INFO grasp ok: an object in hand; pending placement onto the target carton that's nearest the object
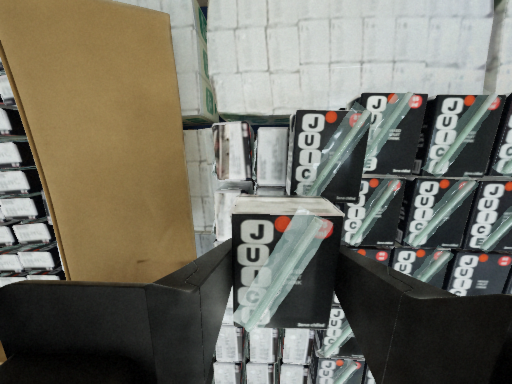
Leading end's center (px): (277, 241)
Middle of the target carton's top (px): (272, 215)
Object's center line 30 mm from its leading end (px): (283, 273)
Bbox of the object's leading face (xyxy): [239, 193, 320, 283]
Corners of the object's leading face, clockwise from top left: (239, 193), (320, 194), (311, 283), (239, 282)
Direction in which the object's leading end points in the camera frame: [0.02, -0.25, 0.97]
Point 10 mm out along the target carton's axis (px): (272, 219)
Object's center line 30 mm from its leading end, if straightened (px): (281, 271)
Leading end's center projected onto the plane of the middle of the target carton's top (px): (274, 212)
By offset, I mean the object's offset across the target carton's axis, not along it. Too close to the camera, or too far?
Too close.
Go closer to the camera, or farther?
Farther.
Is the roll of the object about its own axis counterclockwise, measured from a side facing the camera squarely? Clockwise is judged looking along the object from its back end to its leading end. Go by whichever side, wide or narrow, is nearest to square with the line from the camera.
No
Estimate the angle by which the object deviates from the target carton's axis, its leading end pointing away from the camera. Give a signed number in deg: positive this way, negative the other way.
-2
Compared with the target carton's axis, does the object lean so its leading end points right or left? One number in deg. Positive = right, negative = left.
-2
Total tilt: 3°
